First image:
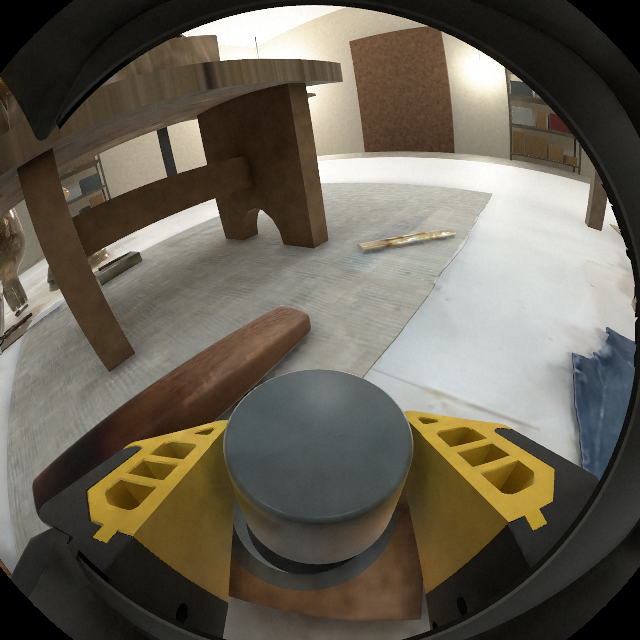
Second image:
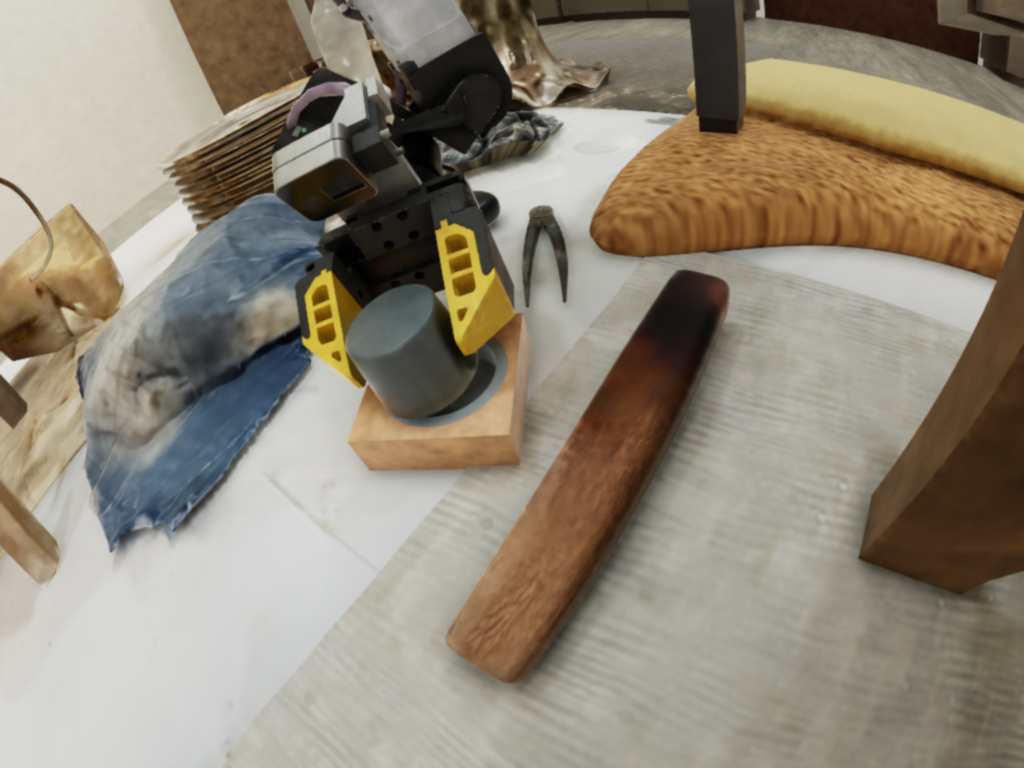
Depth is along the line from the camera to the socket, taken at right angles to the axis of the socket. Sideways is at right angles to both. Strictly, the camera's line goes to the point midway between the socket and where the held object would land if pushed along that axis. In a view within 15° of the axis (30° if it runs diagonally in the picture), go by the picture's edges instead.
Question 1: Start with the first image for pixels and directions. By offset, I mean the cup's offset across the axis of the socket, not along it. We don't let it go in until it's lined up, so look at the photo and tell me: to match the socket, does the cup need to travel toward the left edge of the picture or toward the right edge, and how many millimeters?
Toward the left edge, 7.0 mm

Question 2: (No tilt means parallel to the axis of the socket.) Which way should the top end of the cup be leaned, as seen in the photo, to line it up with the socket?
Left
